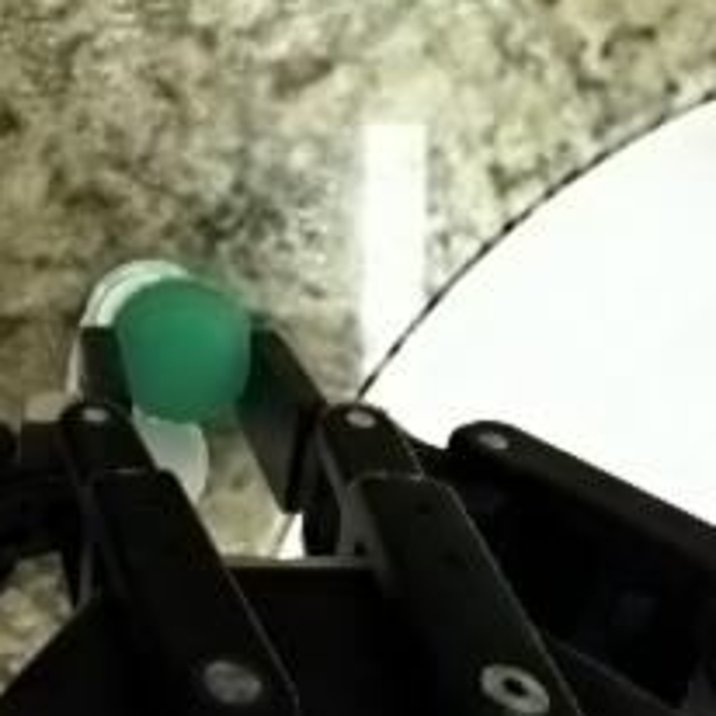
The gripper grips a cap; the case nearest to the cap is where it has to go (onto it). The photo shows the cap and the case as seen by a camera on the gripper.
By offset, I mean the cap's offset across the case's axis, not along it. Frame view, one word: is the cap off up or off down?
down

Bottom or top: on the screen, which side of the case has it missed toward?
bottom

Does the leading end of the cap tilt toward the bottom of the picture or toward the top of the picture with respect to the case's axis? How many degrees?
Up, 6°

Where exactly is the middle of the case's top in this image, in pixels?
(149, 327)

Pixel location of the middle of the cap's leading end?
(176, 347)

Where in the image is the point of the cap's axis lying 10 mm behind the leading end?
(182, 360)

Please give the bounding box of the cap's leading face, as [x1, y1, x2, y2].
[103, 275, 249, 415]

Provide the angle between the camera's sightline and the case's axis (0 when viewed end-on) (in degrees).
9°

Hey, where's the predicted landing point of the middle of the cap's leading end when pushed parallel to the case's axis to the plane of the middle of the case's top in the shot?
(175, 342)

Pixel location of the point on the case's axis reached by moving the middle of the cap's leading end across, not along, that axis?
(150, 331)

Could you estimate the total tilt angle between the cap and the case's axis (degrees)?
7°
